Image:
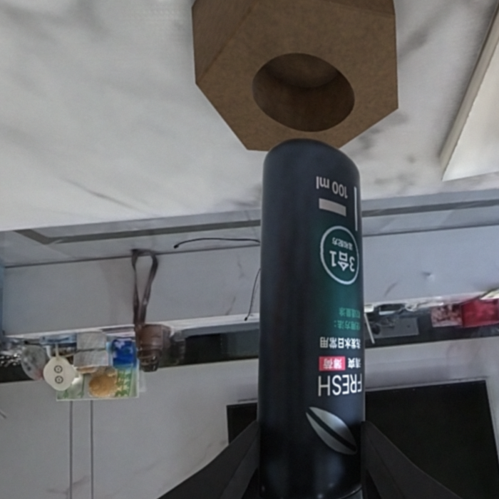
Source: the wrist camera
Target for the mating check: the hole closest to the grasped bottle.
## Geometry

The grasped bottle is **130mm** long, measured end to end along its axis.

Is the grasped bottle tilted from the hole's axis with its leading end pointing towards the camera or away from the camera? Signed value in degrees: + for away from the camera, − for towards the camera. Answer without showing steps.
-0.8

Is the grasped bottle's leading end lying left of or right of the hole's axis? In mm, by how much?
right, 0.4 mm

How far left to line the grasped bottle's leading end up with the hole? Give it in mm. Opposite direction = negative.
0.4

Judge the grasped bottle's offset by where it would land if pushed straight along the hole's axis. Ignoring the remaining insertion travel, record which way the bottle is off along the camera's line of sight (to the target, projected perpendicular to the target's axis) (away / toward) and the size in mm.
Toward, 5.1 mm

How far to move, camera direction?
5.1 mm away from the camera.

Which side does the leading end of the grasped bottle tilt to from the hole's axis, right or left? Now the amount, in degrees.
right, 5.5 degrees

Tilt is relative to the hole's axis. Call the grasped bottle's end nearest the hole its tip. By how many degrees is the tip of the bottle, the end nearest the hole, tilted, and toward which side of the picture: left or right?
5.5° to the right

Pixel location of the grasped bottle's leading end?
[313, 163]

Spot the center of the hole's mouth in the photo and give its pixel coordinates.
[305, 98]

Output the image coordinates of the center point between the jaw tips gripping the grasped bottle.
[312, 435]

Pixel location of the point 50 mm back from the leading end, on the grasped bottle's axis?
[313, 297]

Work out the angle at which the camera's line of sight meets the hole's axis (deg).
49.2 degrees

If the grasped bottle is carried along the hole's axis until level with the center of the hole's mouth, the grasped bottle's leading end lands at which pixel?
[305, 87]

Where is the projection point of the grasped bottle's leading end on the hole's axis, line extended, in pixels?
[312, 171]

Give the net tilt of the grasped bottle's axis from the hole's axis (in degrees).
5.5 degrees
